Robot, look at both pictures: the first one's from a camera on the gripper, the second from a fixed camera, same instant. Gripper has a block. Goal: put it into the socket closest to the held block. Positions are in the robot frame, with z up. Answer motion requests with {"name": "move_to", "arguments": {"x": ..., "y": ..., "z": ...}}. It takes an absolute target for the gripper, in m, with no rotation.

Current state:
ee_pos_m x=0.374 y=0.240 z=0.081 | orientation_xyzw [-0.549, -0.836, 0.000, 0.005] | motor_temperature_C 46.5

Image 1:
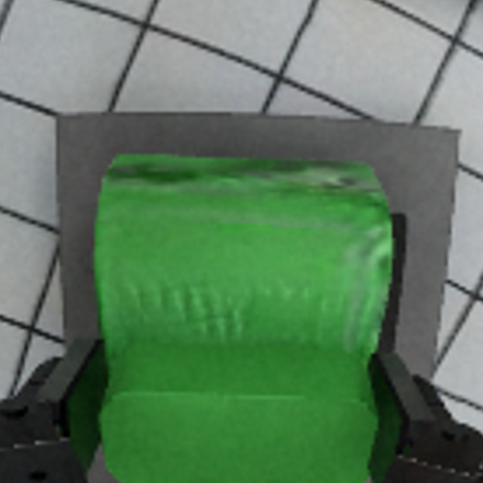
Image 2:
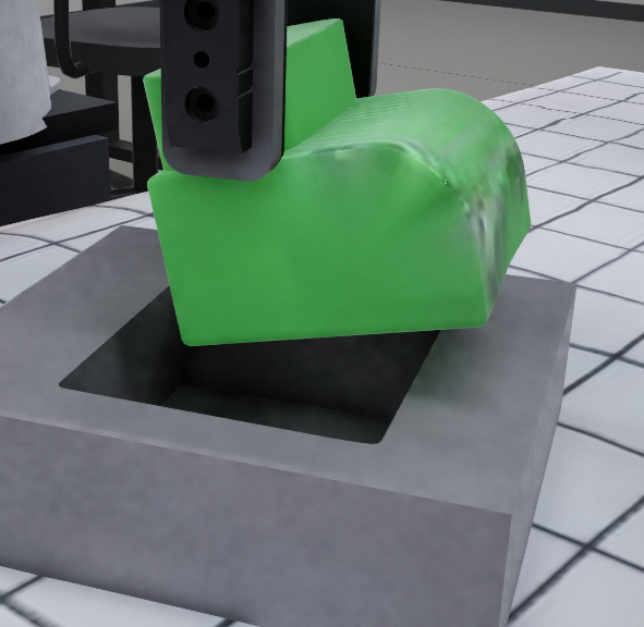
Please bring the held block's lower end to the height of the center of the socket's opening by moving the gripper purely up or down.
{"name": "move_to", "arguments": {"x": 0.374, "y": 0.240, "z": 0.069}}
